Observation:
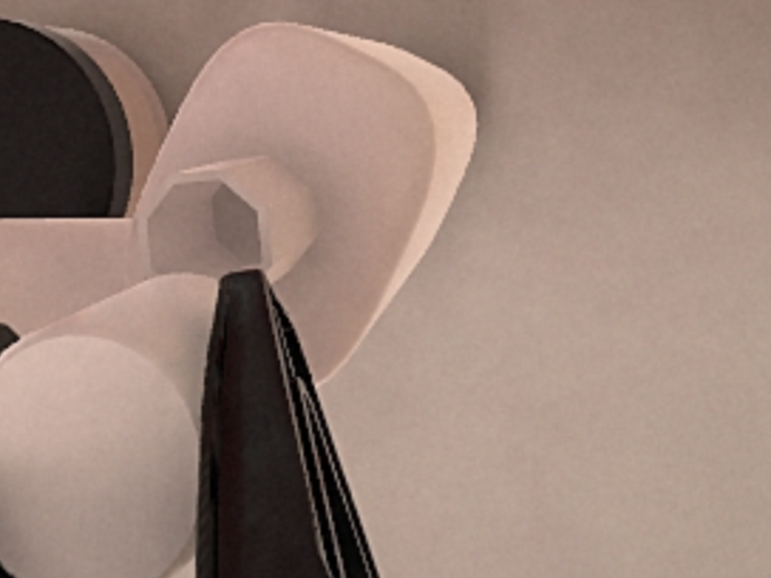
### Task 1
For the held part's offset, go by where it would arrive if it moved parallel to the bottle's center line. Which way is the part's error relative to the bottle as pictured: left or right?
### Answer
Right
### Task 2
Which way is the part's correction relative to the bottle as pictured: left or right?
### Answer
Left
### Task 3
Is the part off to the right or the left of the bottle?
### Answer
It's off to the right.
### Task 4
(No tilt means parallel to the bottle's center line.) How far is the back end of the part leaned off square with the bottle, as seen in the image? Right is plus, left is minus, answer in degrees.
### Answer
3°
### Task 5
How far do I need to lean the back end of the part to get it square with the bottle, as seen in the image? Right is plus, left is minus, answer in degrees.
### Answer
-3°
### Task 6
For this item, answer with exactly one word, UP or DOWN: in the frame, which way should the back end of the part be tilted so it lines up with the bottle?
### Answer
DOWN
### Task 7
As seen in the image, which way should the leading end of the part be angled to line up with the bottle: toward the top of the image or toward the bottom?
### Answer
top
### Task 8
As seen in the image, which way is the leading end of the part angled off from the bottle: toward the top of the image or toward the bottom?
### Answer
bottom
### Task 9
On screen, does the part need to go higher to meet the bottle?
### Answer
Yes
